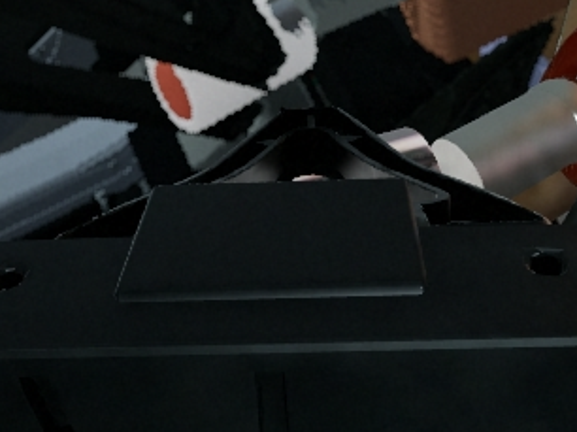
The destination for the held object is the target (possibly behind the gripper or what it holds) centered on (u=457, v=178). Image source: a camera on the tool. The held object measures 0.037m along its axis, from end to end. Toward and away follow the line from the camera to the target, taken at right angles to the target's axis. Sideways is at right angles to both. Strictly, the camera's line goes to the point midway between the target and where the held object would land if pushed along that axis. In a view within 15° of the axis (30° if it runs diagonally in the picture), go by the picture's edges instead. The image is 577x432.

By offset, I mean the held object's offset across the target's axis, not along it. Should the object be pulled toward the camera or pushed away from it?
pulled

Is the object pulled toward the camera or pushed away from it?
pushed

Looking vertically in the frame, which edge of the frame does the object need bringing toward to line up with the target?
The bottom edge

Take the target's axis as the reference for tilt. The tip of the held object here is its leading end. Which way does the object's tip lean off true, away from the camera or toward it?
Toward

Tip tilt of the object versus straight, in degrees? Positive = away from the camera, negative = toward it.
-2.2°

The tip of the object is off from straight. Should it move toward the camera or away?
away

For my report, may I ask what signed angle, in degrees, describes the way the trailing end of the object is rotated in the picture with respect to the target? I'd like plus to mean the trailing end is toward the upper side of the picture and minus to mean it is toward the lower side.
+10.5°

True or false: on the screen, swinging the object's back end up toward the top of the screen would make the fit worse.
True
